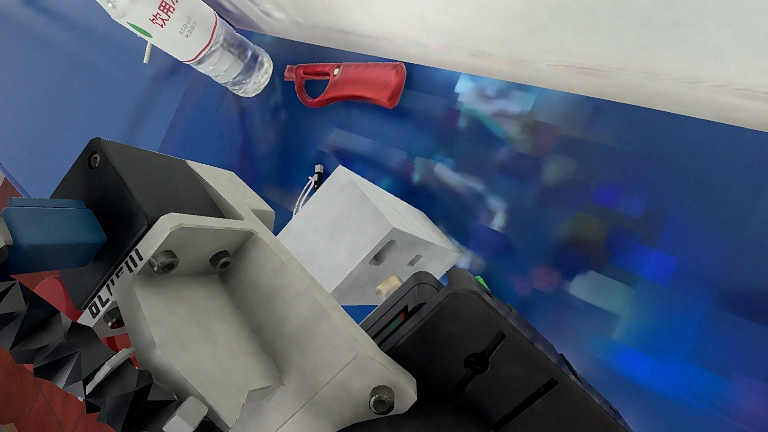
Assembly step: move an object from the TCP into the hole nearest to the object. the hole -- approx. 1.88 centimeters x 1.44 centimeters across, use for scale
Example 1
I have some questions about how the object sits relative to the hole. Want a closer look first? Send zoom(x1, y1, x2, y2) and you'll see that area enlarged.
zoom(310, 210, 420, 320)
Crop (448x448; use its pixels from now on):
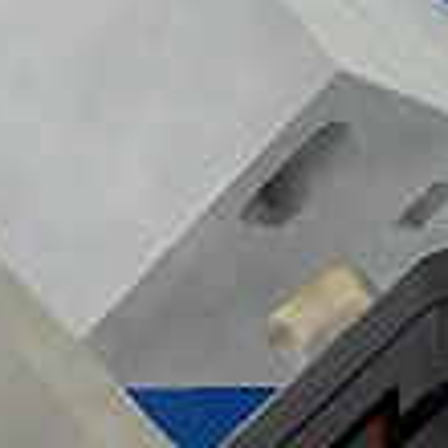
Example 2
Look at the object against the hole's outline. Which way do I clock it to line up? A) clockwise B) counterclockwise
B
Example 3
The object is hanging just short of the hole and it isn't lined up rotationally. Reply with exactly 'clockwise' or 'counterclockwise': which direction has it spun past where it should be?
clockwise
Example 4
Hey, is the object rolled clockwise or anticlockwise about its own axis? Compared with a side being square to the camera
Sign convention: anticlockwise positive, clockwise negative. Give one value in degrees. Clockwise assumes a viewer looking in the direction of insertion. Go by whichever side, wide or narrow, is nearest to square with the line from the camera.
9
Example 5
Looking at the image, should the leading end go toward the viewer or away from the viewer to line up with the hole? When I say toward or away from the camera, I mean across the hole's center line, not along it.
toward
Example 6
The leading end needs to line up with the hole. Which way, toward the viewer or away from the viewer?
toward
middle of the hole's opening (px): [304, 175]
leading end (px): [307, 292]
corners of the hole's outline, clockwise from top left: [329, 116], [376, 132], [282, 229], [230, 219]
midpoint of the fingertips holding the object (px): [396, 399]
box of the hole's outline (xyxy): [230, 116, 376, 229]
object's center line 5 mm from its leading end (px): [329, 322]
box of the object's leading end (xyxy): [254, 250, 358, 332]
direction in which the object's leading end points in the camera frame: [-0.57, -0.69, 0.45]
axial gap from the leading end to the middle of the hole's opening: 11.3 mm
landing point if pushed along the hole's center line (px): [258, 229]
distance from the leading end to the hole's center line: 10.2 mm
